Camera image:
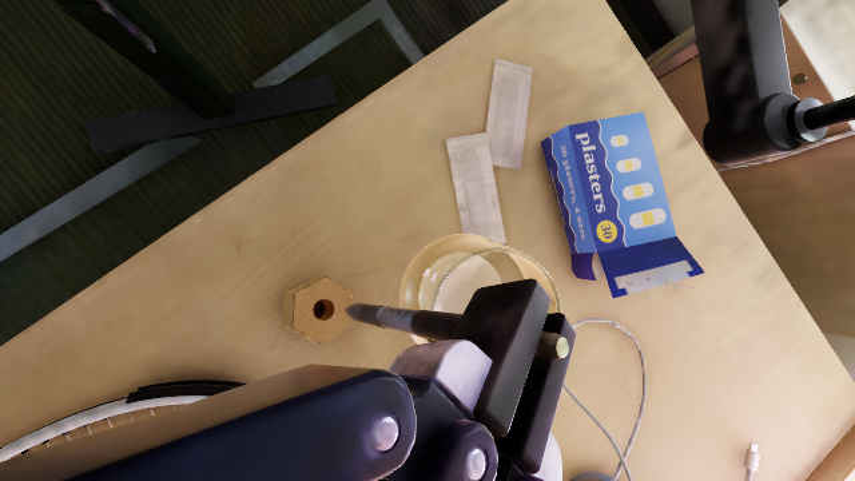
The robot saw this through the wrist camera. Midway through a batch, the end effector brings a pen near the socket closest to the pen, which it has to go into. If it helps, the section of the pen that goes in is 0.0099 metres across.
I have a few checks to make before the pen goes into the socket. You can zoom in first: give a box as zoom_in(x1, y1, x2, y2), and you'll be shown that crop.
zoom_in(280, 230, 420, 370)
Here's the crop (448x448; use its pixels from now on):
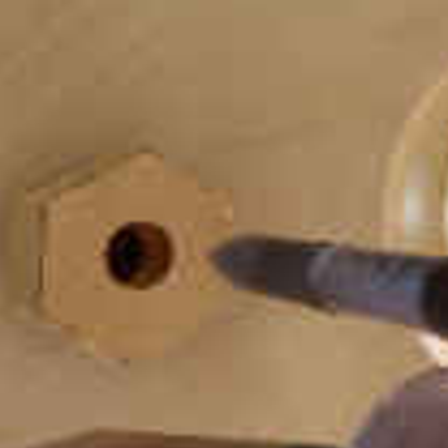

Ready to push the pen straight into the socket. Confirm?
No. Swing the pen's back end 2° left and 2° up in the image, pivoting on its leading end. Shift the pen 4.1 mm left. Then guide it straight in.
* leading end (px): (211, 256)
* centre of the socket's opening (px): (140, 254)
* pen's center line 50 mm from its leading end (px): (335, 277)
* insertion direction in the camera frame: [-0.51, 0.15, 0.84]
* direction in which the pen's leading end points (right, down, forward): [-0.54, 0.11, 0.83]
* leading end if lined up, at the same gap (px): (187, 257)
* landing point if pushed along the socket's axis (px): (160, 253)
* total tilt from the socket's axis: 3°
